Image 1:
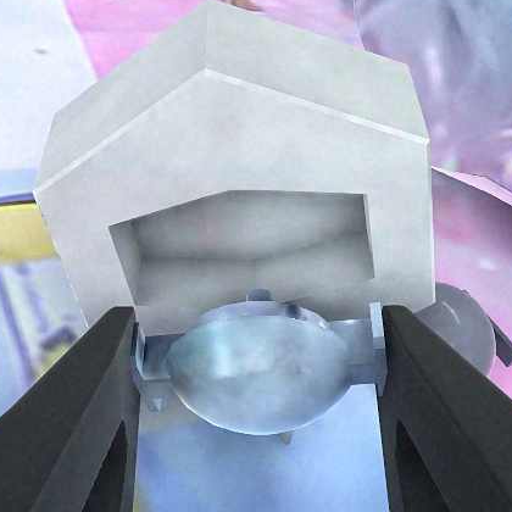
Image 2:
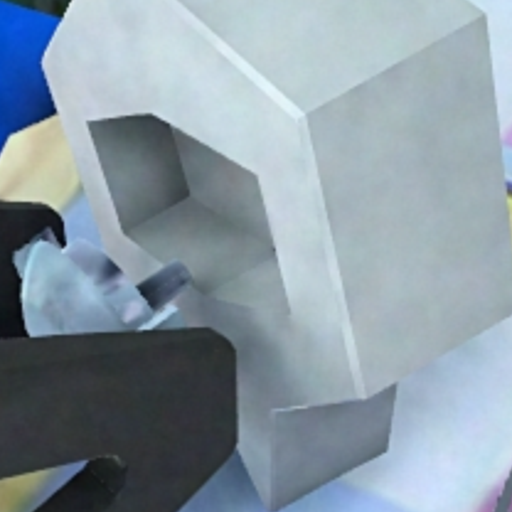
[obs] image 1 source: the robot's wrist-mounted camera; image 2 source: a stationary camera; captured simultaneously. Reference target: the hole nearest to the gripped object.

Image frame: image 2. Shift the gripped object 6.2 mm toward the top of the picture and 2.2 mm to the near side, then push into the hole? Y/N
No. Swing the gripped object's rear end 7 deg toward the top of the picture and 6 deg to the near side, pivoting on its leading end. Then make that move, and slide it straight in.
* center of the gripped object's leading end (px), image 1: [259, 295]
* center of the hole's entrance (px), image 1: [244, 252]
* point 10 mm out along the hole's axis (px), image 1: [245, 308]
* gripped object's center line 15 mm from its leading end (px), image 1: [260, 396]
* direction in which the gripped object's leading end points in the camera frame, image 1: [0.01, -0.73, 0.68]
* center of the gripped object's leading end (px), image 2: [183, 271]
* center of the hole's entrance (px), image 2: [179, 209]
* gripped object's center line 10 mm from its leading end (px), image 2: [110, 325]
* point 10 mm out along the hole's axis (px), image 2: [100, 253]
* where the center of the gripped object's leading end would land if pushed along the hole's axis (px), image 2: [199, 262]
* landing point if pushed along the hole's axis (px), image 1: [259, 285]
